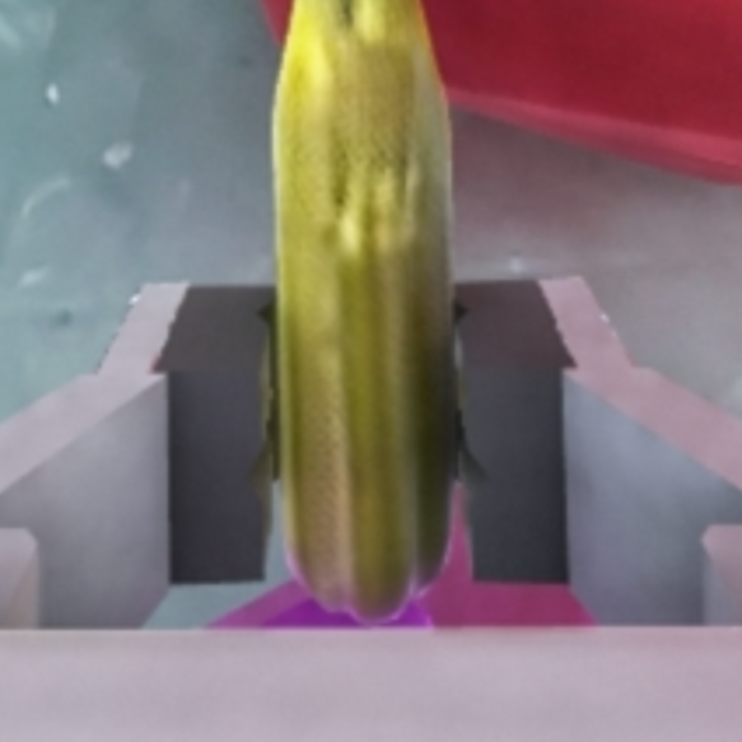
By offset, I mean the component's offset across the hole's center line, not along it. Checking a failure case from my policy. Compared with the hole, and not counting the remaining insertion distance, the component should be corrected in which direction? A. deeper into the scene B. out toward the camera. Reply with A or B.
A
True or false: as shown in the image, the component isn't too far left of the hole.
True
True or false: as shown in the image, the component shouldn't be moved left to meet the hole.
False
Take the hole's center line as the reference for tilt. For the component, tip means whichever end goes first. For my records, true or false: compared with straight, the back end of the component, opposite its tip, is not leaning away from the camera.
True
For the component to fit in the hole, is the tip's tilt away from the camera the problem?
Yes
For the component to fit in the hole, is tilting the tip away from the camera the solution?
No
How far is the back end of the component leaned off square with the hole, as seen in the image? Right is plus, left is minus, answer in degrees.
3.9°
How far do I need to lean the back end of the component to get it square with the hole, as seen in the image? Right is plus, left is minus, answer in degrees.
-3.9°
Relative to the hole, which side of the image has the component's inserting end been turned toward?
Left
